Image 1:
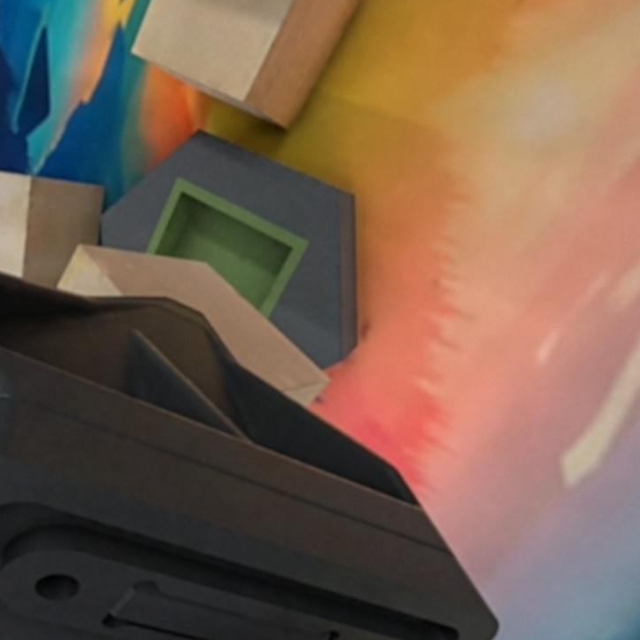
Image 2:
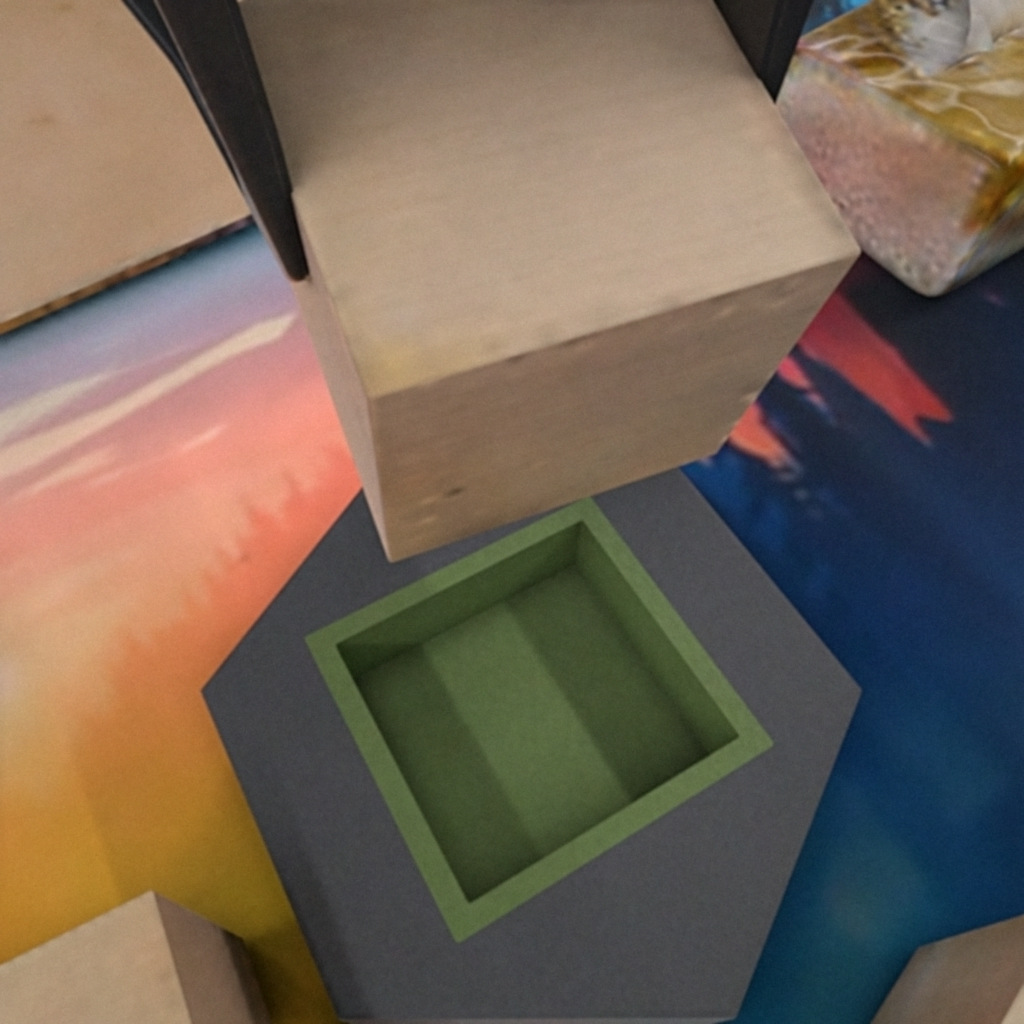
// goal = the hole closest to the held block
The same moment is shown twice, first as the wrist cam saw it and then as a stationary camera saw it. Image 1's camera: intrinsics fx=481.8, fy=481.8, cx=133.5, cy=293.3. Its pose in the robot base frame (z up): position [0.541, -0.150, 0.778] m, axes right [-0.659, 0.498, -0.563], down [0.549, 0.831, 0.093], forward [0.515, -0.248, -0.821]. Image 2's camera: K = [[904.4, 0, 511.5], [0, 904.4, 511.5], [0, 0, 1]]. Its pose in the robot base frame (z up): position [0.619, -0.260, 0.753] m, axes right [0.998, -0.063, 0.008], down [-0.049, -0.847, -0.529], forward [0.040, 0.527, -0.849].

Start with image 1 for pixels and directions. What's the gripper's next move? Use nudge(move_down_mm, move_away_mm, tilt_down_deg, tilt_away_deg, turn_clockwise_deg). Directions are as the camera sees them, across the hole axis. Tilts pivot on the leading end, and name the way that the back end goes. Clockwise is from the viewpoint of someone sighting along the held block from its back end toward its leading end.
nudge(-39.1, 14.8, 10, -7, -9)
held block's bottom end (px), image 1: (211, 381)
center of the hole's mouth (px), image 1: (204, 278)
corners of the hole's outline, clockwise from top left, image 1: (181, 190), (293, 247), (227, 369), (132, 304)
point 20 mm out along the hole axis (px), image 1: (183, 282)
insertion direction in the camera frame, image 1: [0.56, -0.09, 0.82]
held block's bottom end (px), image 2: (500, 366)
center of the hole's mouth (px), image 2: (532, 689)
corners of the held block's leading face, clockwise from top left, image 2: (289, 280), (592, 200), (717, 454), (389, 564)
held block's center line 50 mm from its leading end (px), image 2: (528, 169)
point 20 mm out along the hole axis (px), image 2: (535, 650)
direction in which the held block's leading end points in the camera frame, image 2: [-0.09, 0.35, 0.93]
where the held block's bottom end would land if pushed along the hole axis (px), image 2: (500, 516)
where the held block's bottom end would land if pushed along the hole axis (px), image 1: (262, 353)
